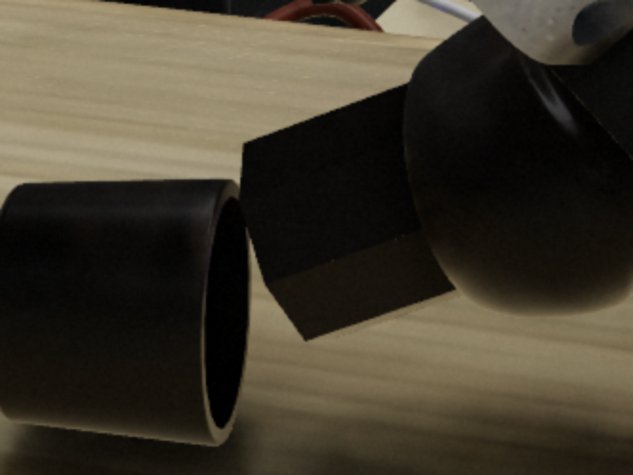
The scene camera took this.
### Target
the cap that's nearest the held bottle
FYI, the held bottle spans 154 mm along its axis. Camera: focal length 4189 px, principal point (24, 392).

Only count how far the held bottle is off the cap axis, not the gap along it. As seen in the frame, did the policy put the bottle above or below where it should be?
Above
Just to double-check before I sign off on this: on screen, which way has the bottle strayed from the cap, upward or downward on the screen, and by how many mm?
Upward, 8.7 mm
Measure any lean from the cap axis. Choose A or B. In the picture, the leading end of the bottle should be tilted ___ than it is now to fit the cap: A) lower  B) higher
B
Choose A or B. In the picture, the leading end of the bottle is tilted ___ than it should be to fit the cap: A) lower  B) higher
A
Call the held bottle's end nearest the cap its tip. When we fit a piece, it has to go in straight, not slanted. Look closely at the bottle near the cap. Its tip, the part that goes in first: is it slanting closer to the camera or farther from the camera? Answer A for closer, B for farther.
B
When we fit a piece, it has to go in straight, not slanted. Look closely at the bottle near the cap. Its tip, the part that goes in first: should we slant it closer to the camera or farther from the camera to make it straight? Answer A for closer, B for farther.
A
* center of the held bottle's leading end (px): (289, 241)
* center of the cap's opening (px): (227, 312)
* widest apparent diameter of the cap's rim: 233 px
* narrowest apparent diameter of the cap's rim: 43 px
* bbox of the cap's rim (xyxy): [204, 195, 248, 428]
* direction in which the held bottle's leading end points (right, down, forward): [-0.86, 0.30, 0.41]
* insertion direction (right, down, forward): [-0.97, -0.05, 0.23]
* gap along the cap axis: 7.0 mm
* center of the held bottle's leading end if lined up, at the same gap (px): (285, 315)
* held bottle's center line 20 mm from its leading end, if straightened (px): (459, 249)
